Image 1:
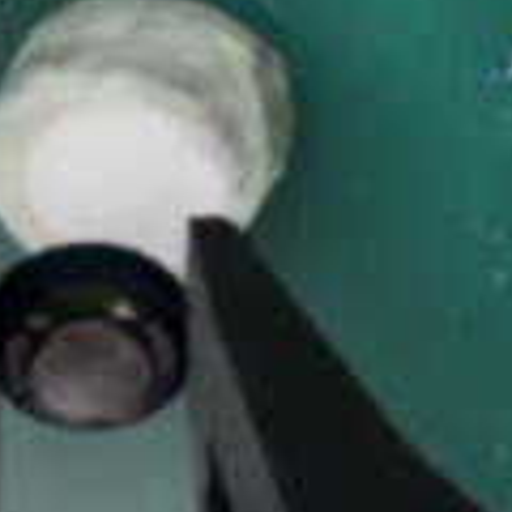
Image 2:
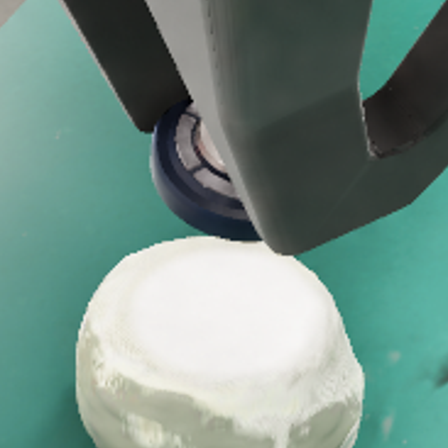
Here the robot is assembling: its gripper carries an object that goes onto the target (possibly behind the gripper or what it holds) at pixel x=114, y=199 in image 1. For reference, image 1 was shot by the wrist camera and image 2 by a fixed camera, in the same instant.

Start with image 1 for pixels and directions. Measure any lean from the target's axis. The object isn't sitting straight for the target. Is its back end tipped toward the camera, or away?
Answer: Toward

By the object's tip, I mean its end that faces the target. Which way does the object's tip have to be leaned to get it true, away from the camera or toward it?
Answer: Toward

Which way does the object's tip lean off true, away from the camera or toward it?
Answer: Away

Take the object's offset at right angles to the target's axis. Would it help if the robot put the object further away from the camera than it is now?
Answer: Yes

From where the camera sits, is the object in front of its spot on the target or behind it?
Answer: in front

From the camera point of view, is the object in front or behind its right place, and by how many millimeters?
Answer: In front, 2.0 mm

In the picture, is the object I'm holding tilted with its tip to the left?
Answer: Yes

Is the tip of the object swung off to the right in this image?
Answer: No.

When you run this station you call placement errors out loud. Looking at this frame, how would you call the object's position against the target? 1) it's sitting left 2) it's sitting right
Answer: 2

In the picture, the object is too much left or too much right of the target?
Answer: Too much right

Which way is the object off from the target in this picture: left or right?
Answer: right
